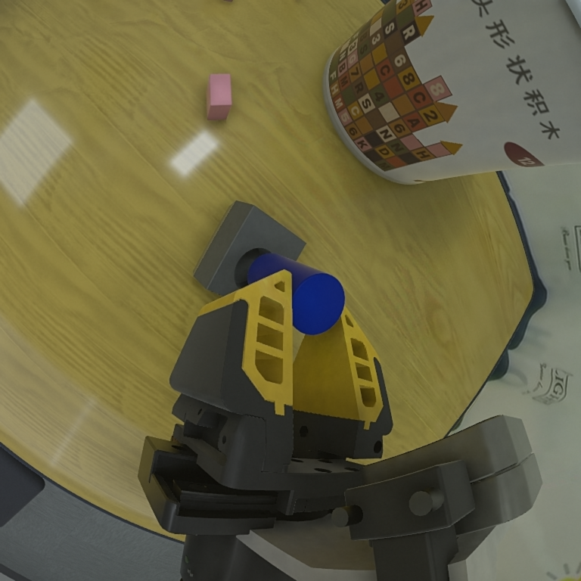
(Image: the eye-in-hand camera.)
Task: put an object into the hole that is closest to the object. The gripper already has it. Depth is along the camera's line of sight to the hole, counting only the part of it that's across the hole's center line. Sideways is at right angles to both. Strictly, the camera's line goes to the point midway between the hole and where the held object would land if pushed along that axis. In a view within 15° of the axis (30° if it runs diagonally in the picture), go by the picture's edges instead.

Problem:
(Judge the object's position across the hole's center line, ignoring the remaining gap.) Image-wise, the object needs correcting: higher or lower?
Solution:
Lower

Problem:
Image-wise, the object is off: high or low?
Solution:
High

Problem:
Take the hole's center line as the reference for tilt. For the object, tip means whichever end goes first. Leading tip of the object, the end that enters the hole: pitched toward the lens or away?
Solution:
Away

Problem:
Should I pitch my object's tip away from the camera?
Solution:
No.

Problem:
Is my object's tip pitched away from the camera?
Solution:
Yes.
